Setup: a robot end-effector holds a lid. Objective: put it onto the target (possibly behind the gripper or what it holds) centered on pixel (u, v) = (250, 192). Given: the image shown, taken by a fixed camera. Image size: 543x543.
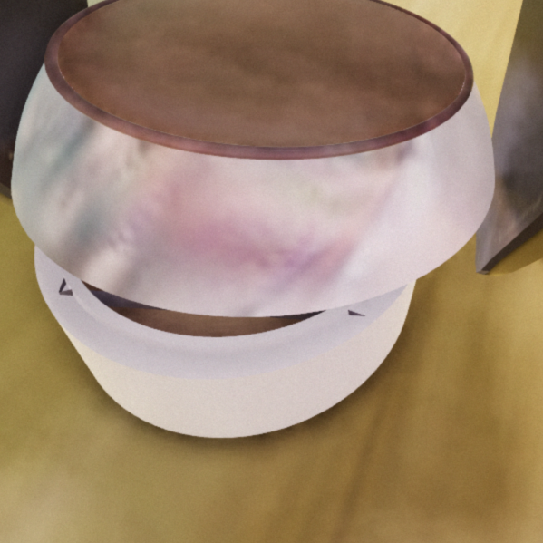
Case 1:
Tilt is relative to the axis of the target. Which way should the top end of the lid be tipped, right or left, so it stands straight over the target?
It should be tipped left.
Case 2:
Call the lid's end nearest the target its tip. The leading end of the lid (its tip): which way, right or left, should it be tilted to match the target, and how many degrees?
Right, 3°
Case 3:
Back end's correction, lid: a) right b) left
b
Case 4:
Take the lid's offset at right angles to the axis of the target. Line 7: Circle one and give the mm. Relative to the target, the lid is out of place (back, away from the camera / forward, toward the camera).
Forward, toward the camera, 7.5 mm
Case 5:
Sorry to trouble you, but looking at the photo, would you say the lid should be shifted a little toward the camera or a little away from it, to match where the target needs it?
away
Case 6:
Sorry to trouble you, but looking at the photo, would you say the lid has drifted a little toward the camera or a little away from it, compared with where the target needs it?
toward
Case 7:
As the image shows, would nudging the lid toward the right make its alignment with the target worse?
Yes
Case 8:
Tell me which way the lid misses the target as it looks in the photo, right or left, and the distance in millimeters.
Right, 6.4 millimeters
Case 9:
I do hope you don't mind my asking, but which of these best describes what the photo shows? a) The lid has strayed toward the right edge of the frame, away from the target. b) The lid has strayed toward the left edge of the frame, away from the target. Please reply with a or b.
a
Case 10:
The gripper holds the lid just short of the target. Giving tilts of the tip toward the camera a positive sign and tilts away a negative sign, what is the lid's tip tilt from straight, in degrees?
+7°
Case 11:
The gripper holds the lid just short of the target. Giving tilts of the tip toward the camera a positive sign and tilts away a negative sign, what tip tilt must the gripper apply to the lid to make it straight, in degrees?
-7°
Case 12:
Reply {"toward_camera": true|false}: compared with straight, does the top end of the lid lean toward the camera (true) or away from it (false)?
{"toward_camera": false}
